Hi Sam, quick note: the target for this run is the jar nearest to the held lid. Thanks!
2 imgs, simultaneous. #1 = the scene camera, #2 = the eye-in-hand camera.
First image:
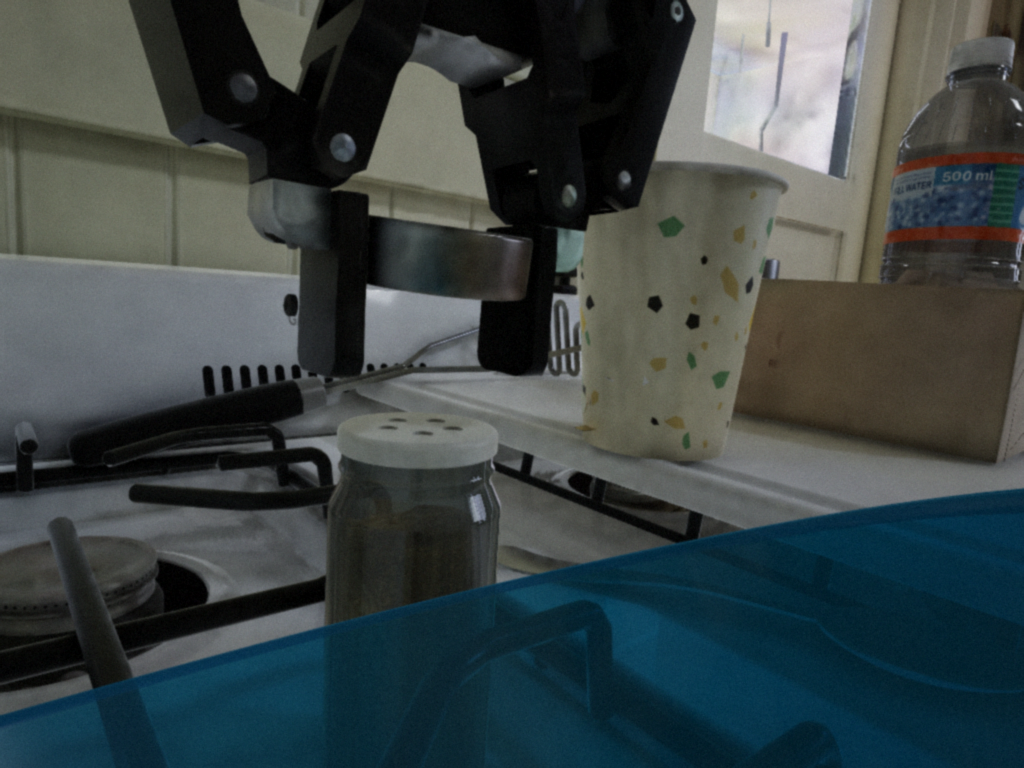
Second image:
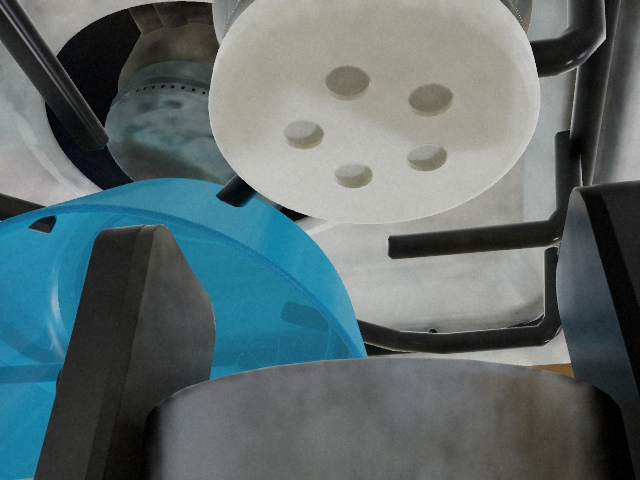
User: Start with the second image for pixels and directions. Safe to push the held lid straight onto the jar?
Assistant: No. Swing the held lid's back end 7° to the near side, pivoting on its leading end. Move the held lid 4 mm to the near side. Then slide it straight on.
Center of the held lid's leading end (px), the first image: (433, 285)
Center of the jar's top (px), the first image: (419, 425)
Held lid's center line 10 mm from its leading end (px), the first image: (438, 242)
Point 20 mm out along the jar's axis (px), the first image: (423, 345)
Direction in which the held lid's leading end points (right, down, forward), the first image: [-0.14, 0.97, 0.22]
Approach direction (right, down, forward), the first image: [-0.06, 0.99, 0.14]
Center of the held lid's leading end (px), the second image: (377, 427)
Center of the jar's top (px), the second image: (371, 133)
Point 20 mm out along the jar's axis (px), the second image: (375, 275)
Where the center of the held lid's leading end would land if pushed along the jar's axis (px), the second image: (371, 158)
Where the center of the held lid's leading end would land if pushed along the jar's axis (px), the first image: (426, 429)

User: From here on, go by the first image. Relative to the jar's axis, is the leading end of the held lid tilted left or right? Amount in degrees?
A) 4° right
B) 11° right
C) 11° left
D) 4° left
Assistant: D
